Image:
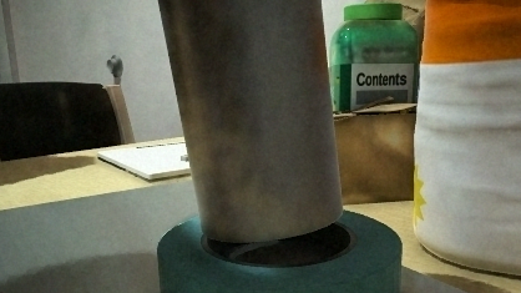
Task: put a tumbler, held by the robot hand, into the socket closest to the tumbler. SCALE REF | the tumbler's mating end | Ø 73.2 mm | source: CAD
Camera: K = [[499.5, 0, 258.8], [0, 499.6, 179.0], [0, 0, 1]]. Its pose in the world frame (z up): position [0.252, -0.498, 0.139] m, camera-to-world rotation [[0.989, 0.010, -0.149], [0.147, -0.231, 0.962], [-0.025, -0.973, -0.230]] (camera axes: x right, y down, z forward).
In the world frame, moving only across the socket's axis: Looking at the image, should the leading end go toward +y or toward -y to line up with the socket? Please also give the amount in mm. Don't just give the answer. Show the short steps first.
Move to the right ≈ 2.9 mm, along [0.99, 0.12, 0.00]
Move further from the camera ≈ 3.3 mm, along [-0.12, 0.99, 0.00]
y: 2.9 × 0.12 + 3.3 × 0.99 = 3.6 mm
Answer: 3.6 mm +y
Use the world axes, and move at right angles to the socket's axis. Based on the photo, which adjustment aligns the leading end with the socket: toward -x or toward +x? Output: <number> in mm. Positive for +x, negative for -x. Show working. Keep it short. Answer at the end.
Move to the right ≈ 2.9 mm, along [0.99, 0.12, 0.00]
Move further from the camera ≈ 3.3 mm, along [-0.12, 0.99, 0.00]
x: 2.9 × 0.99 + 3.3 × -0.12 = 2.5 mm
Answer: 2.5
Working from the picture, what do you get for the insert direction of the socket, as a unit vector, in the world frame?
[0.00, 0.00, -1.00]
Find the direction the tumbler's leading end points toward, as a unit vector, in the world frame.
[0.13, -0.06, -0.99]
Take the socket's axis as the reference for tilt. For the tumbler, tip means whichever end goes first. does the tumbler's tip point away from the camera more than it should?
no
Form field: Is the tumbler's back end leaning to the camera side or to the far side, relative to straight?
The back end leans 4° to the far side.
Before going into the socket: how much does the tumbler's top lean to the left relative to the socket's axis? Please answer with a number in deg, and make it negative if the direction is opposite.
7
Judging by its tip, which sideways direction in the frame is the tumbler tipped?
Right
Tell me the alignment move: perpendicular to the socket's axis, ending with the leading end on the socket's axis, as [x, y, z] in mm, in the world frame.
[2.5, 3.6, 0.0]
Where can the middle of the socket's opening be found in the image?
x=278, y=236
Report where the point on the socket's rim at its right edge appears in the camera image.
x=350, y=235
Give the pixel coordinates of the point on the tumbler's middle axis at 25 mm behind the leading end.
x=265, y=174
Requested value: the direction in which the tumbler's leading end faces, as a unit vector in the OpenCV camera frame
[0.15, 0.98, 0.15]
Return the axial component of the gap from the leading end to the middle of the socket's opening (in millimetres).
9.1
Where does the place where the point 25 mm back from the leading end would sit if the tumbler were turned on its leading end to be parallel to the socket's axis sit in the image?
x=271, y=174
